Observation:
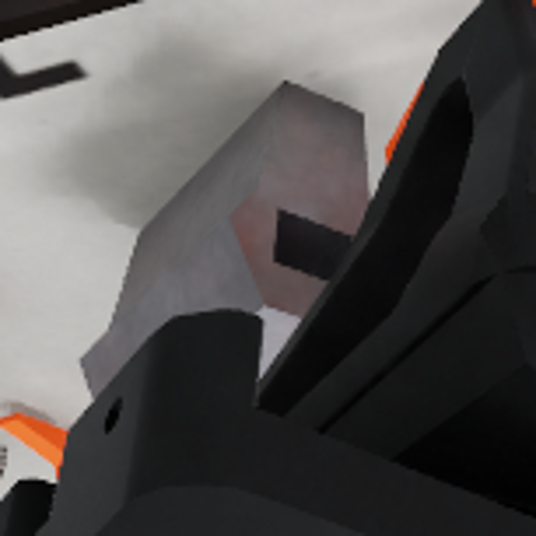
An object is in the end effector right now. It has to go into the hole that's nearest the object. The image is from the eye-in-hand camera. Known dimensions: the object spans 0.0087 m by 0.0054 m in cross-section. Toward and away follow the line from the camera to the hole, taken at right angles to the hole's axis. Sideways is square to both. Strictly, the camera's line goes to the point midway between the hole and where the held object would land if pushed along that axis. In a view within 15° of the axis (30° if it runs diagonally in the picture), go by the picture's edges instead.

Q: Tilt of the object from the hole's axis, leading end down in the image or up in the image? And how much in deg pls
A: 3 degrees down
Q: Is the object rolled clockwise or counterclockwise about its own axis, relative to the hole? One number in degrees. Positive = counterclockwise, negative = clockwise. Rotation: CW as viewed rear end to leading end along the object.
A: 5
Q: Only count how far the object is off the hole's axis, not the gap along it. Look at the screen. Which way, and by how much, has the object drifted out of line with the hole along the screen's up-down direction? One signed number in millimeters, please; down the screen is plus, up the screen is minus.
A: -1.7 mm
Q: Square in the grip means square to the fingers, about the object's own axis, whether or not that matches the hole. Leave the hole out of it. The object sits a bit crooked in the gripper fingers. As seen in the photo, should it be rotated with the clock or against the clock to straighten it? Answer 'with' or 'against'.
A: with
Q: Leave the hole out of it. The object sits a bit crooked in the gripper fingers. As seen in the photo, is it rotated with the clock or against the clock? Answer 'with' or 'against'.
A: against
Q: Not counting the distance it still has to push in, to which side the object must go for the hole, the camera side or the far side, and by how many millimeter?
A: To the camera side, 4.3 mm.
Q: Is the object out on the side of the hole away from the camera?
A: Yes
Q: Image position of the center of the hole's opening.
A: (313, 248)
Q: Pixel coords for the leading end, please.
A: (390, 165)
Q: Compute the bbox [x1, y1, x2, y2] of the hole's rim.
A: [273, 208, 352, 289]
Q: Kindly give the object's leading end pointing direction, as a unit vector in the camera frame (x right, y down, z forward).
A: [-0.54, 0.55, 0.64]
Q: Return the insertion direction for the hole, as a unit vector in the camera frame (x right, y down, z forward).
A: [-0.53, 0.47, 0.70]
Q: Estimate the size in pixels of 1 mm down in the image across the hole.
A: 7.1
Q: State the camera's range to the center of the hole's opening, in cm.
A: 22.5 cm
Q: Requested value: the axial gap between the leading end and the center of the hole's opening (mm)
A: 17.9
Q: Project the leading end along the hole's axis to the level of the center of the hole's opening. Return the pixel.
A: (322, 225)
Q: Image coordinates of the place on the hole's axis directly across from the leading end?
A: (381, 190)
